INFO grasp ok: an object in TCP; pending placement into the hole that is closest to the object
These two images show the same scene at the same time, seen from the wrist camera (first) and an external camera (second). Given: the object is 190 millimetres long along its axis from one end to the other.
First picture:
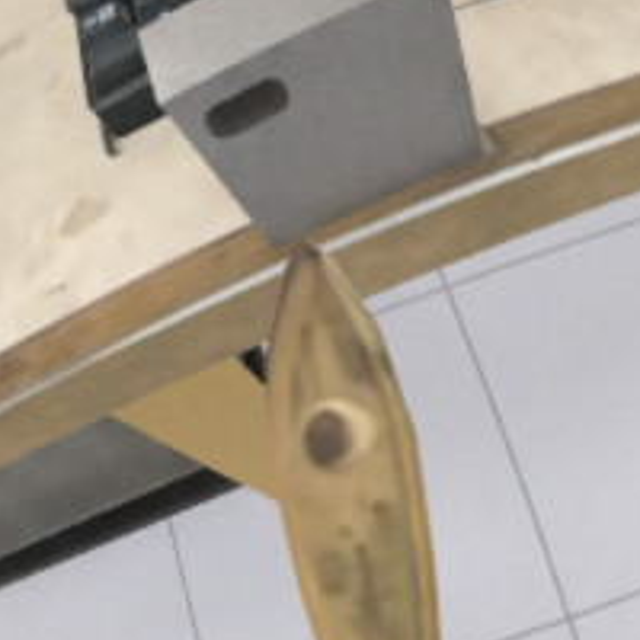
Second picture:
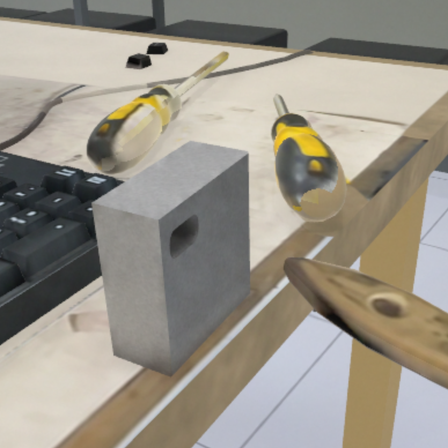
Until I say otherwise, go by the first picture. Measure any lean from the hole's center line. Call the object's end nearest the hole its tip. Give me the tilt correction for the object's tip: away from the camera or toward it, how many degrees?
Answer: Away from the camera, 7°
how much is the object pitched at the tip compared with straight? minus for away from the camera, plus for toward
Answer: +7°
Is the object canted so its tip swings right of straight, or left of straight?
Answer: Right
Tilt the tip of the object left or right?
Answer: Left
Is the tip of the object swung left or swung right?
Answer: It's swung right.
